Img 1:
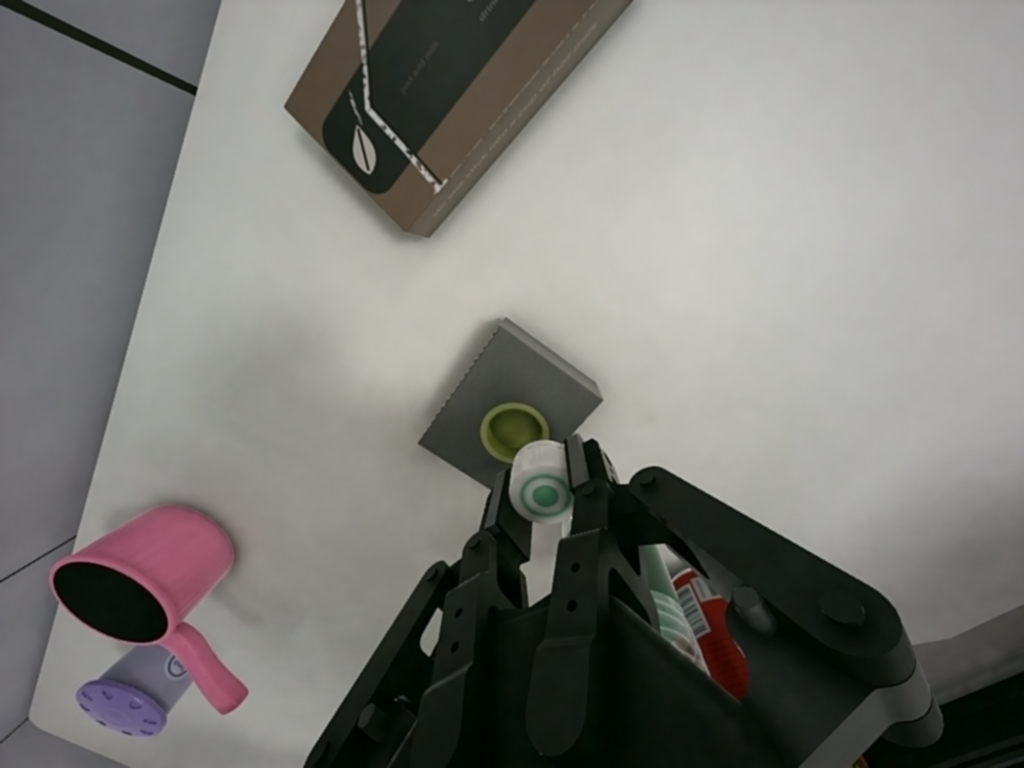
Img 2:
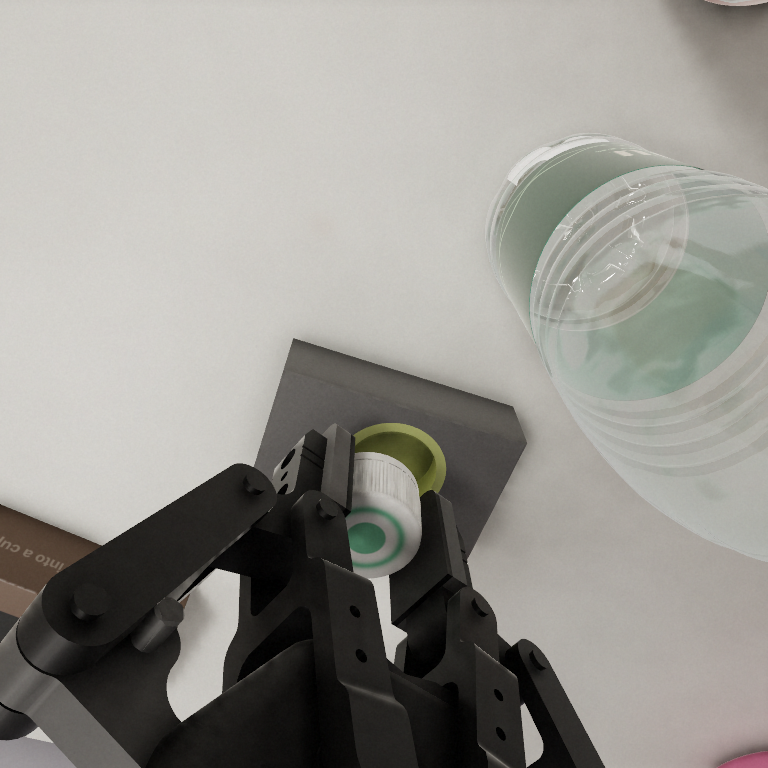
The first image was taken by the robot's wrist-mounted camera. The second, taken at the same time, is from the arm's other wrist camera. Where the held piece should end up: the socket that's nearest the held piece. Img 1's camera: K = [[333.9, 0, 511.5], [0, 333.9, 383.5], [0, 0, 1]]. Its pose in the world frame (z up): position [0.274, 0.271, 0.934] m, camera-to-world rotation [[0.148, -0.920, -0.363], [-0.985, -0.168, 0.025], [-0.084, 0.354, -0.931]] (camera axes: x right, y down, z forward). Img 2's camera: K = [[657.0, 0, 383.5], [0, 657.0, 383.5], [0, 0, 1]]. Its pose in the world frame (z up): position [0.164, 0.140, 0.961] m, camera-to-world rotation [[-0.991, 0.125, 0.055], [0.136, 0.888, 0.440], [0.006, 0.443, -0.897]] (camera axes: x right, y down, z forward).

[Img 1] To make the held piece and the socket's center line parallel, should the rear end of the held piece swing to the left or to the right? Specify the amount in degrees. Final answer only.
0°
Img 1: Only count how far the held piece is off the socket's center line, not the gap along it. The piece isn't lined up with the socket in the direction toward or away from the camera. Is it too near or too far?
Too near
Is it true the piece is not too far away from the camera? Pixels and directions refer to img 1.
Yes
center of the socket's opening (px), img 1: [514, 434]
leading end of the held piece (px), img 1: [545, 468]
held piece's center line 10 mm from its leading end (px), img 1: [545, 481]
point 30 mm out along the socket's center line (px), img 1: [509, 465]
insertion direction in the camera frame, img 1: [0.08, -0.35, 0.93]
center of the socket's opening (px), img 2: [390, 471]
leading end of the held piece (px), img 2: [367, 494]
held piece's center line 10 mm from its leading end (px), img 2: [366, 515]
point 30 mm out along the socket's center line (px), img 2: [392, 525]
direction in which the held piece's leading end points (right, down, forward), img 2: [0.00, -0.45, 0.89]
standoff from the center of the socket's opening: 0.035 m
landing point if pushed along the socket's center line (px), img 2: [369, 433]
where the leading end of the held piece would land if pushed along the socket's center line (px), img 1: [544, 431]
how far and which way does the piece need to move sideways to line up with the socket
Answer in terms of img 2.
7 mm right
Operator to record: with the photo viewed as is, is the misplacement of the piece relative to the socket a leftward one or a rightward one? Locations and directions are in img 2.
Leftward
